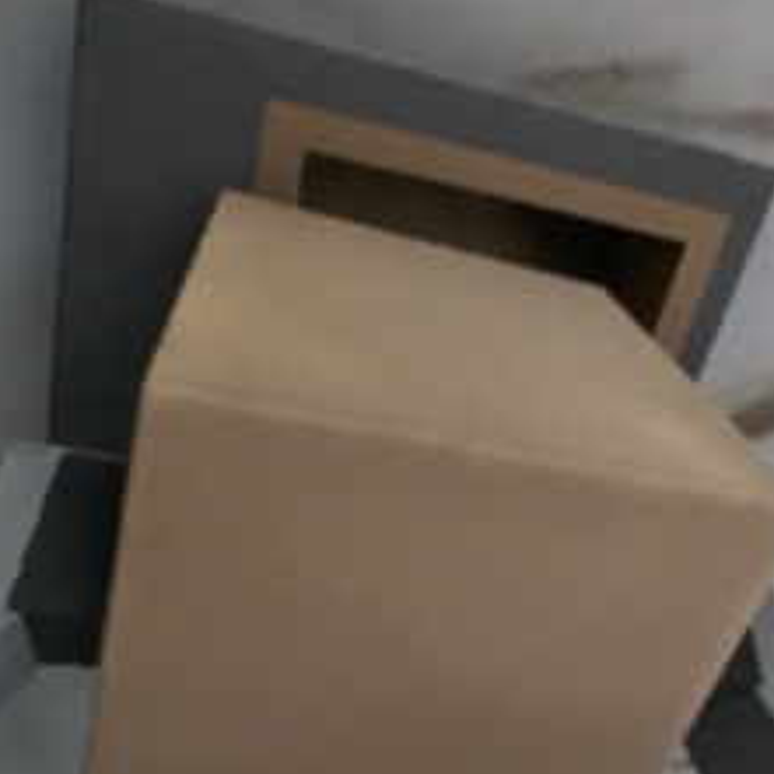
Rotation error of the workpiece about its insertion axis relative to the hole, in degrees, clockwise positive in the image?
+2

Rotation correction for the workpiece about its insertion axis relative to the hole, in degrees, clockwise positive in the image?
-2

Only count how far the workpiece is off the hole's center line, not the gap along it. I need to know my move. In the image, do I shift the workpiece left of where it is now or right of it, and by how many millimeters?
Right of it, 14.1 mm

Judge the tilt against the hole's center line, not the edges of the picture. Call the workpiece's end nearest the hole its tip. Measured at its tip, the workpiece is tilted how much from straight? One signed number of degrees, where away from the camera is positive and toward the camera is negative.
-2°

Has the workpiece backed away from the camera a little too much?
Yes

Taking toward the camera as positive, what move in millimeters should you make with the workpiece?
2.2 mm
